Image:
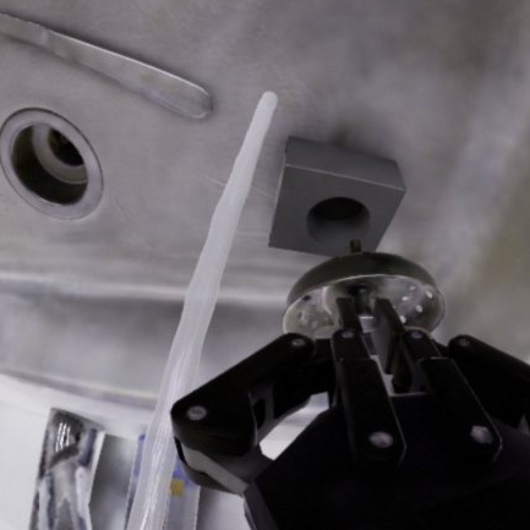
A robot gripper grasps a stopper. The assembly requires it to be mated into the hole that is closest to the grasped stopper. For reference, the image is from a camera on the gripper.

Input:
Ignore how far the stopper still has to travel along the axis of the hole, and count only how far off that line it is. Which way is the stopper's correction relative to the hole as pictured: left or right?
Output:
Left

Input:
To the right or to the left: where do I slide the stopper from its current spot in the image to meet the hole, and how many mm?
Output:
To the left, 8.5 mm

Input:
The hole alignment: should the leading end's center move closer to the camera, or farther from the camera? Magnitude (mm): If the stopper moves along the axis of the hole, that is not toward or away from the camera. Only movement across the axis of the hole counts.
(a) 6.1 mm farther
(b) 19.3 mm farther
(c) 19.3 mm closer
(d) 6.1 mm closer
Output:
a

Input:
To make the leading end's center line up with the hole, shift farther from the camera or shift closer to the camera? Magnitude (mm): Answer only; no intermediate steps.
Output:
6.1 mm farther

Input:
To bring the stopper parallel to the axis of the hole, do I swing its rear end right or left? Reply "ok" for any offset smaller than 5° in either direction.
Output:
ok

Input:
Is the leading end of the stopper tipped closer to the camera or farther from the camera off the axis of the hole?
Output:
Closer

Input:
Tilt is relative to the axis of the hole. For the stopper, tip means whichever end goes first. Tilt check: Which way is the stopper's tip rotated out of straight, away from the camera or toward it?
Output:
The tip is rotated 3.6° toward the camera.
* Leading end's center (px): (354, 242)
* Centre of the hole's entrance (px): (338, 223)
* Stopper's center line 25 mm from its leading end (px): (359, 278)
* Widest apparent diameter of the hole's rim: 66 px
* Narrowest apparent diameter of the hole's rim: 50 px
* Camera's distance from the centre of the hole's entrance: 21.4 cm
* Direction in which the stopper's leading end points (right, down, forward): [0.01, -0.79, 0.61]
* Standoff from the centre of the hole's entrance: 23.7 mm
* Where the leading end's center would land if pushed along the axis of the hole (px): (351, 214)
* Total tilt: 3.6°
